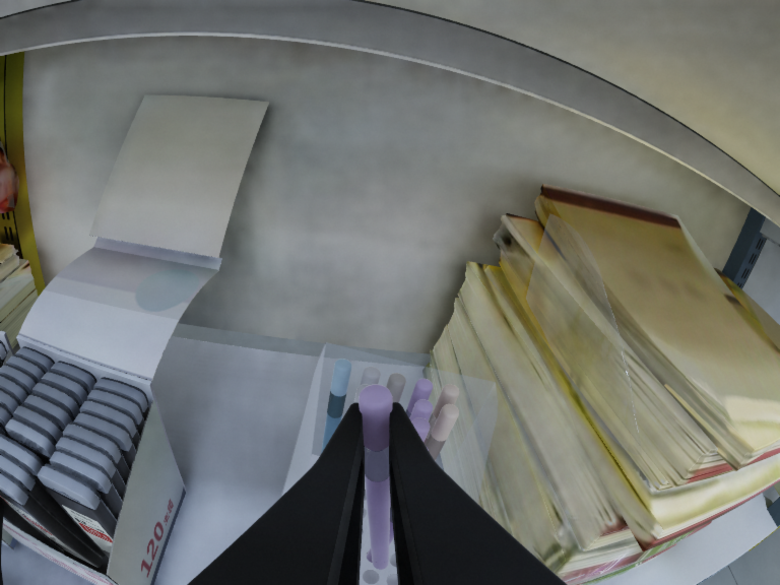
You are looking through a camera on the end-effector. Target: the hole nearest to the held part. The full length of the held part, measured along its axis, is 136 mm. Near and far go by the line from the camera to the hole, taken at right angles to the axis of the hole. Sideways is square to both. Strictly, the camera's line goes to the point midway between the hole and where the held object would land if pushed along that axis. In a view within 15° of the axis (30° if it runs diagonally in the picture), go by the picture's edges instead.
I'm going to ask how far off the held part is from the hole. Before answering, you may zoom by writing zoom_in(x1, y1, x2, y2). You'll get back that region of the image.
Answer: zoom_in(300, 475, 410, 585)
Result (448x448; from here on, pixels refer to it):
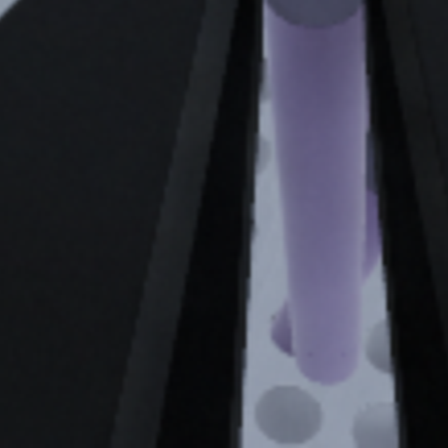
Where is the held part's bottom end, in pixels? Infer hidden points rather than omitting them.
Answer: (327, 358)
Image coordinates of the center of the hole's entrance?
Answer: (289, 414)
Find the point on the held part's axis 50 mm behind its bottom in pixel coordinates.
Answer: (322, 215)
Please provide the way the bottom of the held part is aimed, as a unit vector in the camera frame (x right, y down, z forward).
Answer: [-0.01, 0.85, 0.53]
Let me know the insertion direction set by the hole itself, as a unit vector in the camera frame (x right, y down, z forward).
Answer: [-0.21, 0.84, 0.50]
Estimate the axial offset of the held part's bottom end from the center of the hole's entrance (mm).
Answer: 18 mm
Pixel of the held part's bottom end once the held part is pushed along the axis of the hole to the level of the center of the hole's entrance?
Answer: (303, 397)
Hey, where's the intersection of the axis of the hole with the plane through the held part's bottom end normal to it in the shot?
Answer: (312, 376)
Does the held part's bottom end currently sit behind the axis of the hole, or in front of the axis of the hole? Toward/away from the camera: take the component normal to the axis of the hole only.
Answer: Behind
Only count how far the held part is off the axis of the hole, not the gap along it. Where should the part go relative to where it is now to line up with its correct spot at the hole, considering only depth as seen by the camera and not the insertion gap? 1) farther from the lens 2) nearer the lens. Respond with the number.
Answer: 2
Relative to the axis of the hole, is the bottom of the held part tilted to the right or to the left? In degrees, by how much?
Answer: Right, 10 degrees
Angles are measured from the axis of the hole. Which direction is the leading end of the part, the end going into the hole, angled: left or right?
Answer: right
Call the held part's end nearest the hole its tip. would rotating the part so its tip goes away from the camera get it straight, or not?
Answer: no
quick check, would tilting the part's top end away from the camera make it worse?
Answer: no
